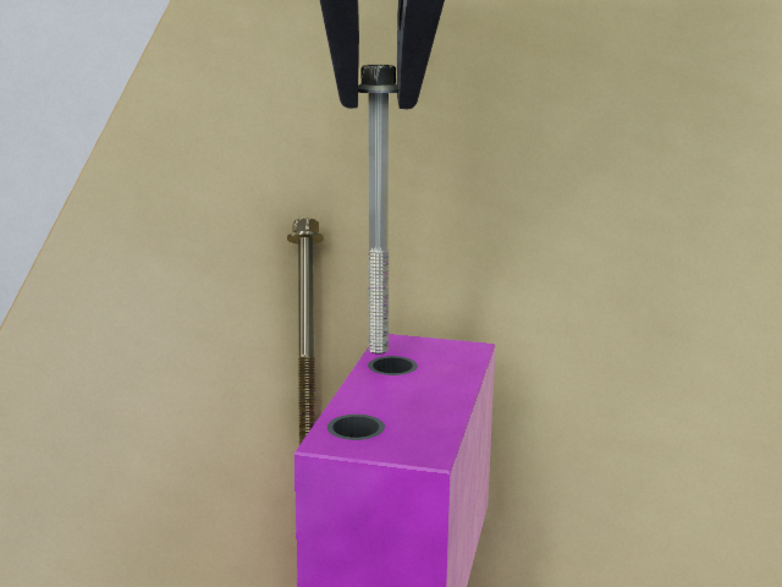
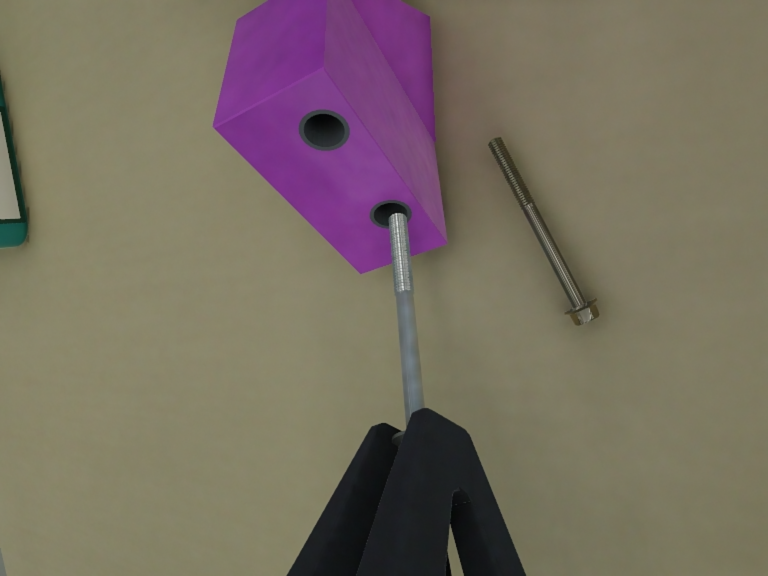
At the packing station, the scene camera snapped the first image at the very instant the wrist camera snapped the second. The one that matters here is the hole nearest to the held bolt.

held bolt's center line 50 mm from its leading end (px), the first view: (378, 131)
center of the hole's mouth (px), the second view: (390, 214)
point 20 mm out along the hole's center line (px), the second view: (394, 274)
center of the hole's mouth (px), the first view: (392, 365)
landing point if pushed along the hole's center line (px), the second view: (396, 206)
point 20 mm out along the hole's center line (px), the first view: (393, 283)
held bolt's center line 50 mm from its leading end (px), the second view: (413, 396)

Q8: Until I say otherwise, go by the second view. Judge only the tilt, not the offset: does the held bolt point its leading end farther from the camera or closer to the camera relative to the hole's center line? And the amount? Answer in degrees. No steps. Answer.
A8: closer, 1°

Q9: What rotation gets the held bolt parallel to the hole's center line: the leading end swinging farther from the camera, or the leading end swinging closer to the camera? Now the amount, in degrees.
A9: farther, 1°
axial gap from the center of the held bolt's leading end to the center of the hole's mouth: 3.9 mm
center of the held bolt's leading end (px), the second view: (397, 217)

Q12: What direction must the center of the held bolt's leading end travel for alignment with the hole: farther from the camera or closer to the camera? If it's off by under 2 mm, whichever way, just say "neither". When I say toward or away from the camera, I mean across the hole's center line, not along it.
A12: farther

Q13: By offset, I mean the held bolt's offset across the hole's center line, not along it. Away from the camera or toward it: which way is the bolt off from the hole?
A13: toward

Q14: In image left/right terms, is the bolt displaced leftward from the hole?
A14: No

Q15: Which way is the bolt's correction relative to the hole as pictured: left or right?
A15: Left

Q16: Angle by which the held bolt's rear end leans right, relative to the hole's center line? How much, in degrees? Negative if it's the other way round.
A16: 1
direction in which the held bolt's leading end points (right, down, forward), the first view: [0.00, 0.96, 0.30]
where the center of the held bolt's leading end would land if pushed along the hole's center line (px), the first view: (378, 367)
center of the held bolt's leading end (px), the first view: (378, 351)
